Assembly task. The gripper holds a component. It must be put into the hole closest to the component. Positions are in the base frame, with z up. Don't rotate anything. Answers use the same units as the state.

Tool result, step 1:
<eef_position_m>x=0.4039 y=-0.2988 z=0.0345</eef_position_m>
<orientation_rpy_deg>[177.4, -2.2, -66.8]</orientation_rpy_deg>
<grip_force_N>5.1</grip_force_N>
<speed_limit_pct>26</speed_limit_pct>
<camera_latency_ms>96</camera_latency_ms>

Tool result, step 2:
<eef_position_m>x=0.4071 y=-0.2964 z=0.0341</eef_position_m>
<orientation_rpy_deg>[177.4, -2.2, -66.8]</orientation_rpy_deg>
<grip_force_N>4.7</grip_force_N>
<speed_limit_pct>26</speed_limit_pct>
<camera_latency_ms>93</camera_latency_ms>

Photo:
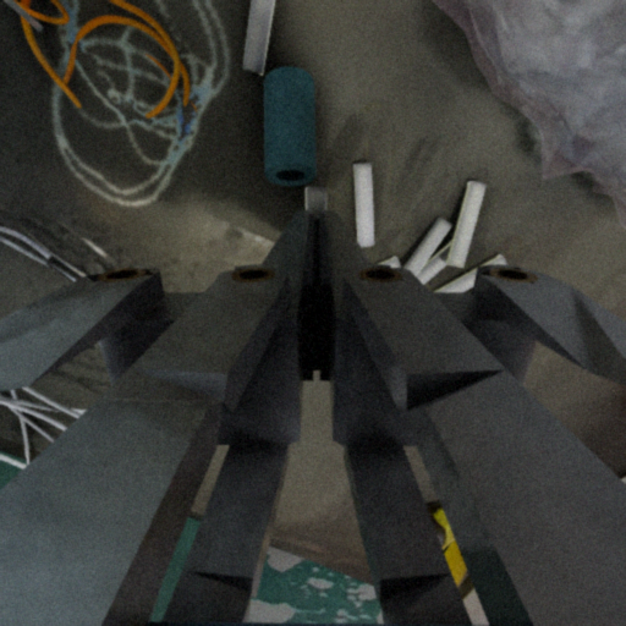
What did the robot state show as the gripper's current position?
x=0.4071 y=-0.2964 z=0.0341

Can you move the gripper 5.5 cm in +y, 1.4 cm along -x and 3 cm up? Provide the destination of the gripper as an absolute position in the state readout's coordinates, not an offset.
x=0.3931 y=-0.2414 z=0.0641

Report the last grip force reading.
4.7 N

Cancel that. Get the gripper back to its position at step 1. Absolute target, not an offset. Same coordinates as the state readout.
x=0.4039 y=-0.2988 z=0.0345
